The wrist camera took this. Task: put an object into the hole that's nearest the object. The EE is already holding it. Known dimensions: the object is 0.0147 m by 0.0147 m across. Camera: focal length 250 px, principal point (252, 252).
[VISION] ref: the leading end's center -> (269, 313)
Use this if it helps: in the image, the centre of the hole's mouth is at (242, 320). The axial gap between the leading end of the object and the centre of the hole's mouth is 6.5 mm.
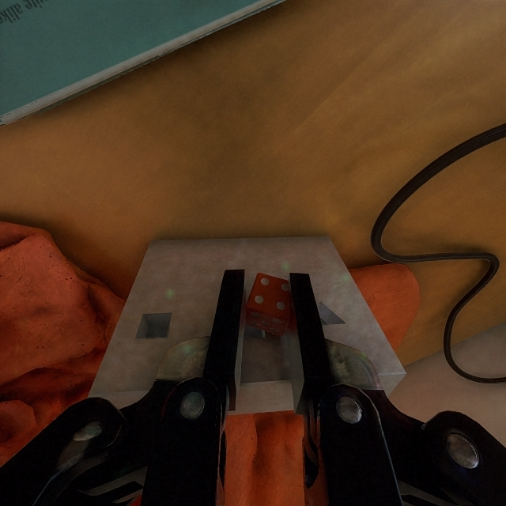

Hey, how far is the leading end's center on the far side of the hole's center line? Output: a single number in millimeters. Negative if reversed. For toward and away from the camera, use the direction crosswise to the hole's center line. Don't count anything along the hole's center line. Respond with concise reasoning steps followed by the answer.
Leading end at (269, 313), hole at (242, 320)
Gap along the axis ≈ 6.5 mm
Pushed straight in, it lands at (267, 323)
Its miss has a component of 1.8 px to the near side
Scale that way ≈ 2.1 px/mm
Offset = 1.8 / 2.1 = 0.9 mm
Answer: -0.9

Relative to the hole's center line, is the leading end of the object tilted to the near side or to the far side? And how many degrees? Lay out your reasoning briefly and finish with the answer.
Leading end at (269, 313)
10 mm back along its center line: (271, 300)
If it were straight, that would be at (270, 295)
The difference has a component of 4.9 px to the near side
At about 2.15 px/mm, that's 4.9 / 2.15 = 2.3 mm
Its back end leans asin(2.3 / 10) = 13° that way, so its leading end points to the far side
Answer: Far side, 13 deg

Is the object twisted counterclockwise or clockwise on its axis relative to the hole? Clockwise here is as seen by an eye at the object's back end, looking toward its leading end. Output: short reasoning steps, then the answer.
Across its leading end, its midline runs from (250, 307) to (287, 319)
Matched to the hole, that would run from (249, 314) to (288, 312)
So it's rolled about 21° clockwise
Answer: Clockwise

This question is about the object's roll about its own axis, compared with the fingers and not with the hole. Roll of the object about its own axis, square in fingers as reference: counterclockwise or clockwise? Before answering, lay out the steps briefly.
Across its leading end, its midline runs from (250, 307) to (287, 319)
Square in the fingers, that would run from (249, 312) to (288, 314)
So it's rolled about 15° clockwise
Answer: Clockwise

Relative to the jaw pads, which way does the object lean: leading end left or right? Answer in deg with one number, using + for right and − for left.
-2

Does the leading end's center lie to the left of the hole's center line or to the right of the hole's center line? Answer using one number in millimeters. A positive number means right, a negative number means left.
+10.0
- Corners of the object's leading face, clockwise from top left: (256, 292), (291, 302), (283, 337), (244, 325)
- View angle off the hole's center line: 37 deg
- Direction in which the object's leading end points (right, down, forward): [-0.03, 0.63, 0.78]
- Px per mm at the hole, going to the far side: 2.1
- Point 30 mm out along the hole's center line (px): (243, 263)
